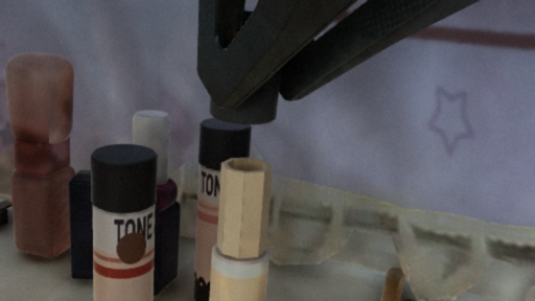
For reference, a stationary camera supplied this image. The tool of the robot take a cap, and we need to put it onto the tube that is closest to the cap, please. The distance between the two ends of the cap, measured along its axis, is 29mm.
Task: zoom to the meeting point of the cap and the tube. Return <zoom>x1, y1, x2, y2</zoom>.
<zoom>120, 0, 380, 260</zoom>
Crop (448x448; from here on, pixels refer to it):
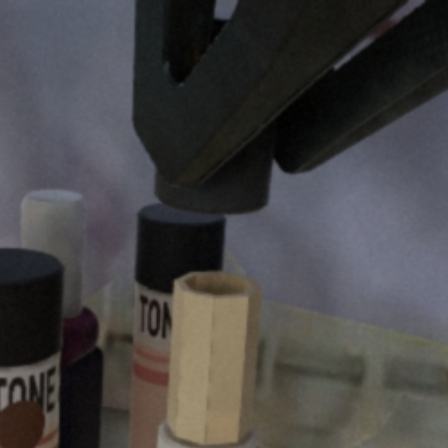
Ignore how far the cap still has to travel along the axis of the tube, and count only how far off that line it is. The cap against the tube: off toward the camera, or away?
away
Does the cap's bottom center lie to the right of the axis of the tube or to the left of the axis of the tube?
left
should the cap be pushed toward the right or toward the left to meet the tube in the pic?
toward the right
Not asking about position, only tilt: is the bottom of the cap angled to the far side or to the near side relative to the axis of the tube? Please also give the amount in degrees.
0 degrees
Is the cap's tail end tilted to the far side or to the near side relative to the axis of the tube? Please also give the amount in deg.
0 degrees
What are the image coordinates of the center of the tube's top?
(218, 283)
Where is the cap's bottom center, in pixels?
(211, 200)
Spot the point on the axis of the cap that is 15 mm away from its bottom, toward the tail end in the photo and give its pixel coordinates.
(218, 107)
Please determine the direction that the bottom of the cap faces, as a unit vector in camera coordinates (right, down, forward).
[-0.09, 0.95, 0.29]
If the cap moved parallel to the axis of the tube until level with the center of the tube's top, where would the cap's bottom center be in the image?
(206, 277)
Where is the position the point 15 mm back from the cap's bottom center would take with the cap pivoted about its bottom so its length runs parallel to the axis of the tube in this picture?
(217, 107)
